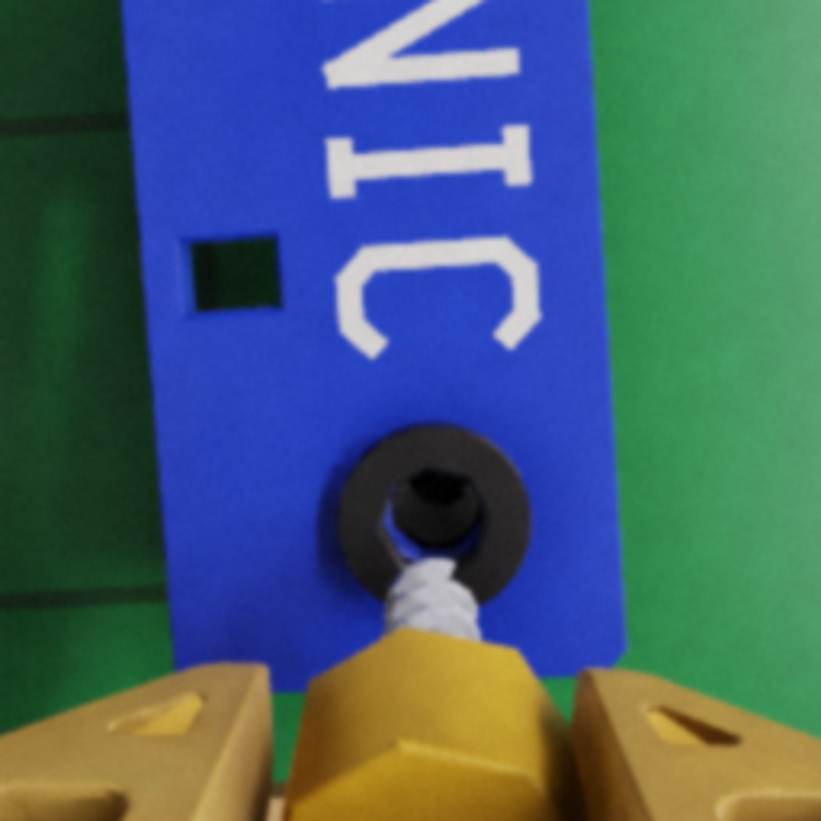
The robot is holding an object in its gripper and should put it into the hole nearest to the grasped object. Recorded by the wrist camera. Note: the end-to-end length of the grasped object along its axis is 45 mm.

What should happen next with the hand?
Swing the object's tail end 12 degrees toward the top of the picture, pivoting on its leading end. Shift the object 0.59 cm toward the top of the picture. Then guide it straight in.
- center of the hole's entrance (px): [434, 522]
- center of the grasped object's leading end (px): [430, 593]
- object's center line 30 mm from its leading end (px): [431, 764]
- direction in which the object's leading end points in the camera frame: [0.02, -0.25, 0.97]
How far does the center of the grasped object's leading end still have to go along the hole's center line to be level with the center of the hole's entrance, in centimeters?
Hard to tell when looking along the axis: probably 0.00 to 1.40 cm. A side view would help.
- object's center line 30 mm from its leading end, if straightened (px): [430, 699]
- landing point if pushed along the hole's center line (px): [430, 570]
